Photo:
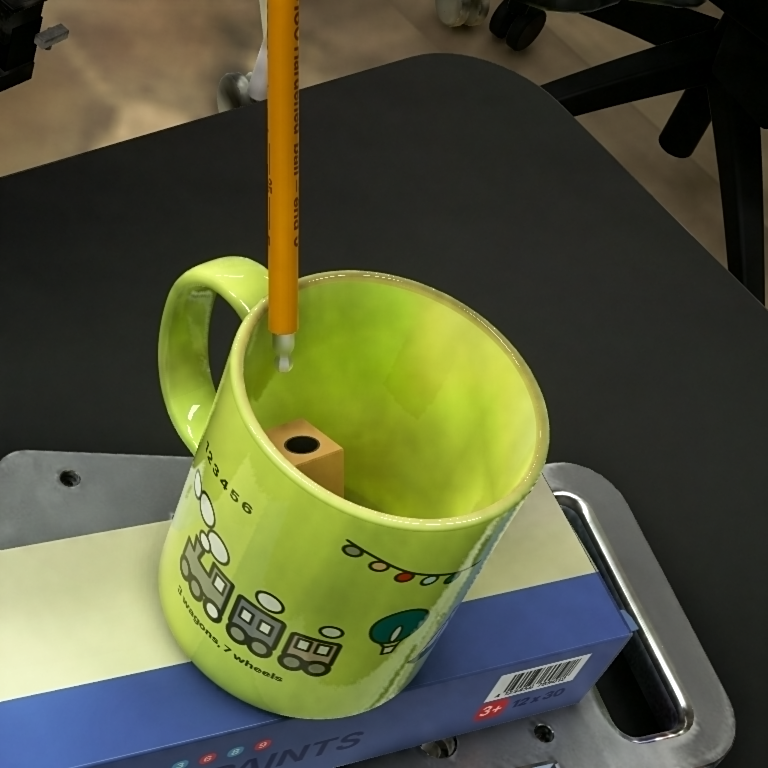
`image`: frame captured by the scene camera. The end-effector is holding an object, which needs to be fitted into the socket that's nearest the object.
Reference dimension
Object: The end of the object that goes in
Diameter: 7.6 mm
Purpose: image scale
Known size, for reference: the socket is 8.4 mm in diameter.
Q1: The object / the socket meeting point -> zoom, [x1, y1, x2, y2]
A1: [160, 250, 400, 490]
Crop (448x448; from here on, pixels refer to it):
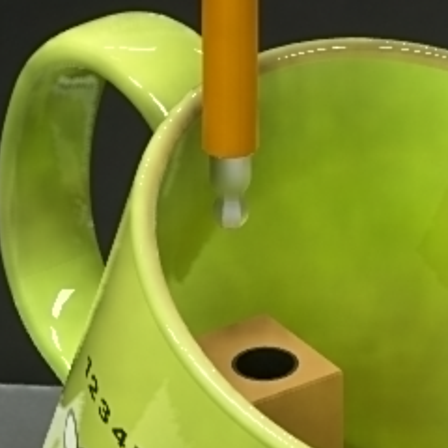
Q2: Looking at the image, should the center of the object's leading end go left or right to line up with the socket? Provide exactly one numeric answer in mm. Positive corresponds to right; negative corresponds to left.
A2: 4
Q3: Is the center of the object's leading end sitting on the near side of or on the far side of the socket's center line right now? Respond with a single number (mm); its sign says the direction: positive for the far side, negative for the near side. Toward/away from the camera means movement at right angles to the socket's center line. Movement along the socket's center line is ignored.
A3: 3
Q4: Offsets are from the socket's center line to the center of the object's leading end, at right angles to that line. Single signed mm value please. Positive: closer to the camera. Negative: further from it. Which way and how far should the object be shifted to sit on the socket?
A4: 3
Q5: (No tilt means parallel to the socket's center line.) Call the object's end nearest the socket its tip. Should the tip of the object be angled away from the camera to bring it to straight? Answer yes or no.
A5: yes
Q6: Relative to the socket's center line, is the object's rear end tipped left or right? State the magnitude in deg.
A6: 1 degree right
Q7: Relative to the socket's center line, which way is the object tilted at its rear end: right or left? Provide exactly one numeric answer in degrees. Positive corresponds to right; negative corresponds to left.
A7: 1
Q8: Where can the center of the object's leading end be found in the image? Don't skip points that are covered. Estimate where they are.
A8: (230, 224)
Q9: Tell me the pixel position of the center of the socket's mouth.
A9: (265, 363)
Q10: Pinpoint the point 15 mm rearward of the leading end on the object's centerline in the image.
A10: (230, 124)
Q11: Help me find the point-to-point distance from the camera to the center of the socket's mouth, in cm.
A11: 46.0 cm
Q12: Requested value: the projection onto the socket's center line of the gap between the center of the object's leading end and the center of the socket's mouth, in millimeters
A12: 21
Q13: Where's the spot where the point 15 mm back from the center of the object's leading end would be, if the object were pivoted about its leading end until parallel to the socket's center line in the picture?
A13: (227, 128)
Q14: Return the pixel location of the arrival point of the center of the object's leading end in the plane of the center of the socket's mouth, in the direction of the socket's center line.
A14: (233, 355)
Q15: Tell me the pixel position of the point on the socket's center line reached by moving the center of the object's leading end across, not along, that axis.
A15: (262, 233)
